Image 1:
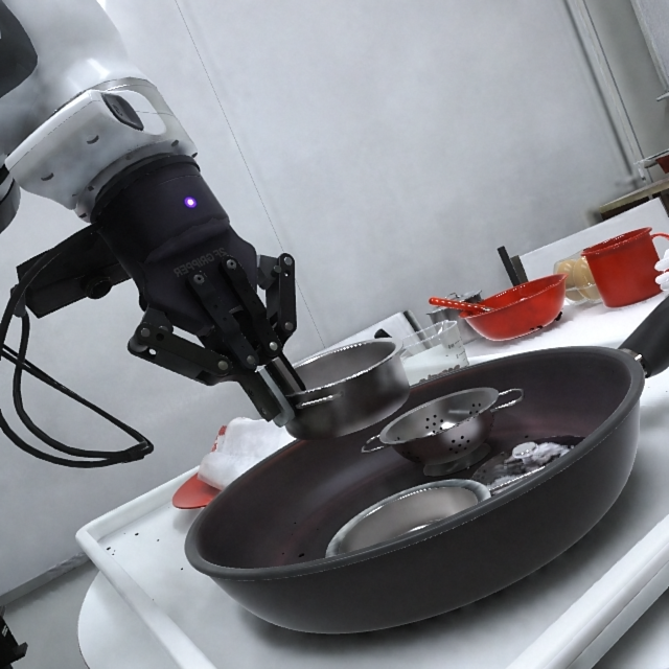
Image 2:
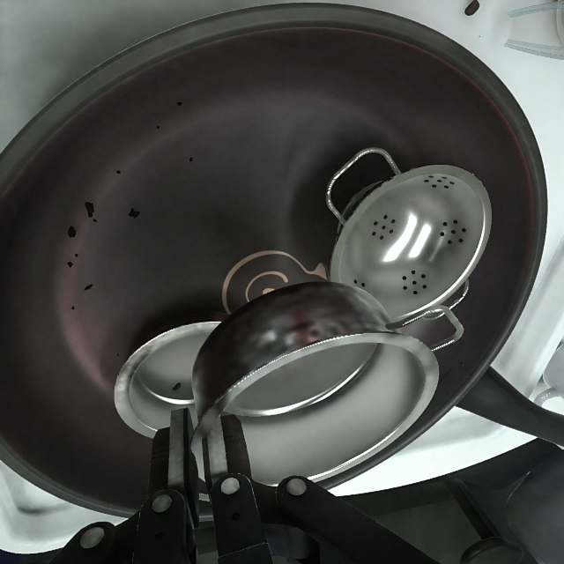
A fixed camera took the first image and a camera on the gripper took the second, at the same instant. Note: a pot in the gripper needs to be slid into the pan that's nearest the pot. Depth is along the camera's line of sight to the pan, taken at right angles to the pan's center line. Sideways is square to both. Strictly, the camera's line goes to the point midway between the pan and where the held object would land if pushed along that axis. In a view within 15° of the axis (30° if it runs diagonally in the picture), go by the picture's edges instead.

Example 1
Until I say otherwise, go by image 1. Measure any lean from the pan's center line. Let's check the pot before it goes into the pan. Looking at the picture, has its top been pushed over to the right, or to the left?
Right

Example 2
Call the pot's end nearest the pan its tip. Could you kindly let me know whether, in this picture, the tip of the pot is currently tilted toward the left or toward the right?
The tip is tilted toward the left.

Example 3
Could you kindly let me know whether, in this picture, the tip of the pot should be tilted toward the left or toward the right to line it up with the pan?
The tip should be tilted toward the right.

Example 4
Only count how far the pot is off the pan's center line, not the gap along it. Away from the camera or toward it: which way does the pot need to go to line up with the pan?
toward

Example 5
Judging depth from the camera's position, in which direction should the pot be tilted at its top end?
Away from the camera's position

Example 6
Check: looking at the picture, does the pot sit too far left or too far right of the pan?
Too far left

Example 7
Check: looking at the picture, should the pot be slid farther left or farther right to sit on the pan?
Farther right
